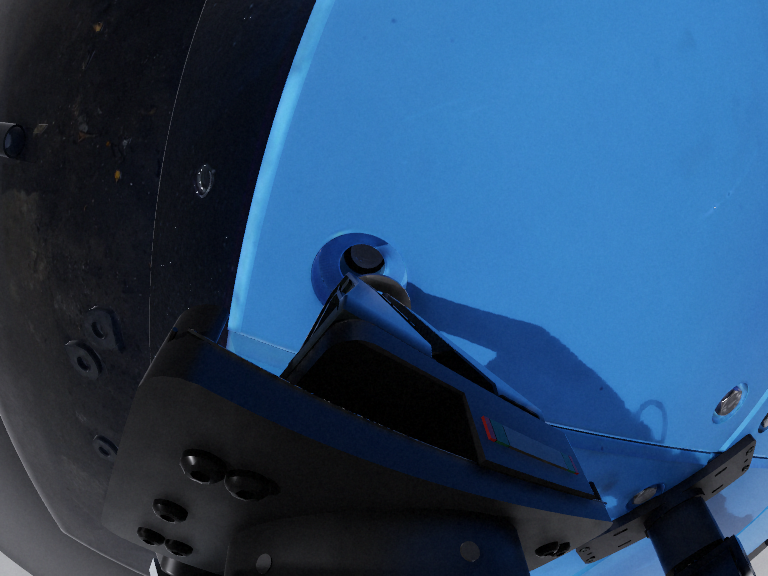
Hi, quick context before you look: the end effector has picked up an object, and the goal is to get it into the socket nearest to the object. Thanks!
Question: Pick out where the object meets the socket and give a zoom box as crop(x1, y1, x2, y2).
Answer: crop(260, 200, 490, 430)
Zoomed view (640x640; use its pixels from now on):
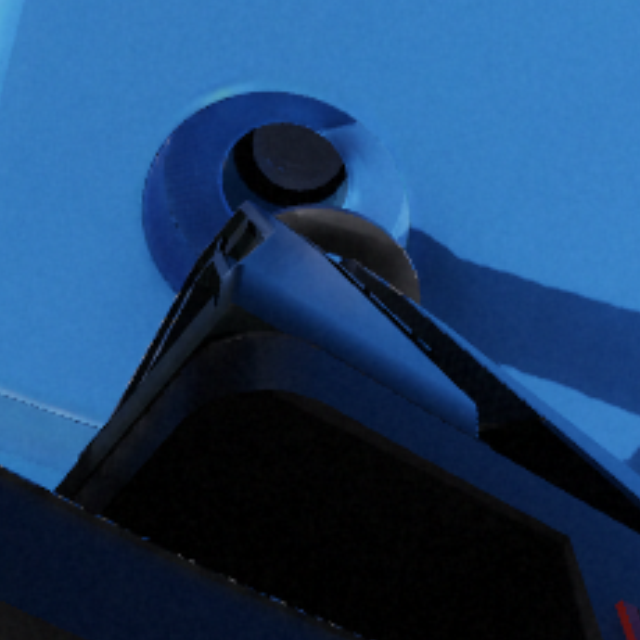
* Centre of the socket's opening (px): [274, 221]
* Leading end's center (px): [315, 301]
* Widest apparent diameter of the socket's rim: 266 px
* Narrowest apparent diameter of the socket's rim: 241 px
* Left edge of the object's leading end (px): [212, 282]
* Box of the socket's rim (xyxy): [142, 93, 407, 337]
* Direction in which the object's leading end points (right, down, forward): [-0.01, -0.38, 0.92]
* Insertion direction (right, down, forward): [0.04, -0.42, 0.91]
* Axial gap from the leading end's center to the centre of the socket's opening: 9.5 mm
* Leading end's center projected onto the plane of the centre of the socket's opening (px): [319, 272]
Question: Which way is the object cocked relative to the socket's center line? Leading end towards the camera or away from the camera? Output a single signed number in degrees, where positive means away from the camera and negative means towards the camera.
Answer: +3
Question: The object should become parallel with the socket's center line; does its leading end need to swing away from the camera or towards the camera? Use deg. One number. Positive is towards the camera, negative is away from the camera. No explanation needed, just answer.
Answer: +3
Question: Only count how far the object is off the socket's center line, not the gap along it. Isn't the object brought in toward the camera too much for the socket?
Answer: No
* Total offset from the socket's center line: 10.6 mm
